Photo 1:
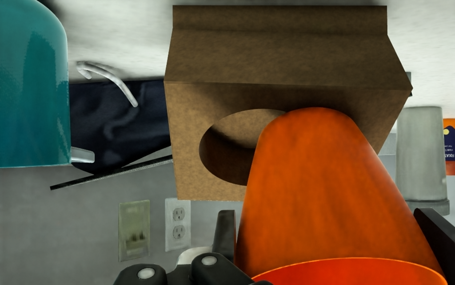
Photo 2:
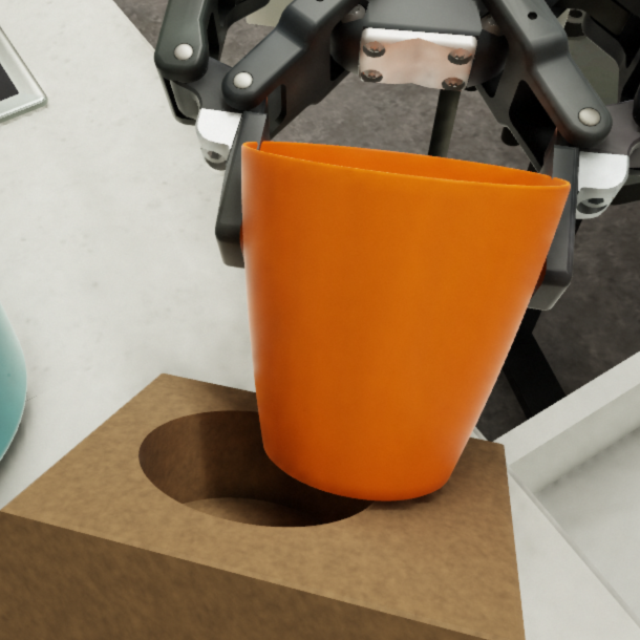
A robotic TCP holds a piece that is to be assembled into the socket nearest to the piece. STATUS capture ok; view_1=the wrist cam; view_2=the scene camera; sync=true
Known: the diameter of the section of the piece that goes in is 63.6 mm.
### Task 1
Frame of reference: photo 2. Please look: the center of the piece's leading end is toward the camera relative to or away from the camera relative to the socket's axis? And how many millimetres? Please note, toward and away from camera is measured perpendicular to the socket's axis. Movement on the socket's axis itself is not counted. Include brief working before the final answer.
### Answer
Photo 2: leading end at (355, 455), socket at (260, 460)
Photo 1: leading end at (307, 141), socket at (258, 152)
Let g be the gap along the axis, d the offset away from photo 2's camera, and s the offset to the right in photo 2
s ≈ 24.8 mm
In photo 2 it looks 4.8 mm out along the axis: 0.89 g + 0.45 d - 0.03 s = 4.8
In photo 1 it looks -3.7 mm out along the axis: 0.77 g - 0.63 d + 0.01 s = -3.7
Solving: g = 1.9 mm, d = 8.6 mm
=> away, 8.6 mm
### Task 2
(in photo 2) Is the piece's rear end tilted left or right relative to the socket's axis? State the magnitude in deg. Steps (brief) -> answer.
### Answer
Leading end at (355, 455)
50 mm back along its center line: (383, 276)
If it were straight, that would be at (385, 277)
The difference has a component of 1.9 px left
At about 3.98 px/mm, that's 1.9 / 3.98 = 0.5 mm
Its rear end leans asin(0.5 / 50) = 1° that way, so its leading end points right
=> left, 1°
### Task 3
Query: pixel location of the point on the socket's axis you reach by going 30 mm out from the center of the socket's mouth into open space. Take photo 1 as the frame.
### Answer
(262, 200)
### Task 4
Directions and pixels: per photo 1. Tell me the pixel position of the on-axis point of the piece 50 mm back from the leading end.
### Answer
(322, 230)
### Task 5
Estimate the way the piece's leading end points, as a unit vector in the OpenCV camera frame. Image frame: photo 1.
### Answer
[0.01, -0.75, 0.66]
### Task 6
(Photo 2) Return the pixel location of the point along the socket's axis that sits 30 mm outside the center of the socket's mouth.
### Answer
(274, 354)
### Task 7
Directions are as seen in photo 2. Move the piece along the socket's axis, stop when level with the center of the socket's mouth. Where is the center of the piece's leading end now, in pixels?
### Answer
(354, 461)
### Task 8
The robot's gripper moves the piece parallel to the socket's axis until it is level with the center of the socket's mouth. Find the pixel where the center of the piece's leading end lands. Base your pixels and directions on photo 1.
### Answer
(306, 139)
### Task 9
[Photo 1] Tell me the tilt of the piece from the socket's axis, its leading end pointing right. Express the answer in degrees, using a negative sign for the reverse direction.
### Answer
1
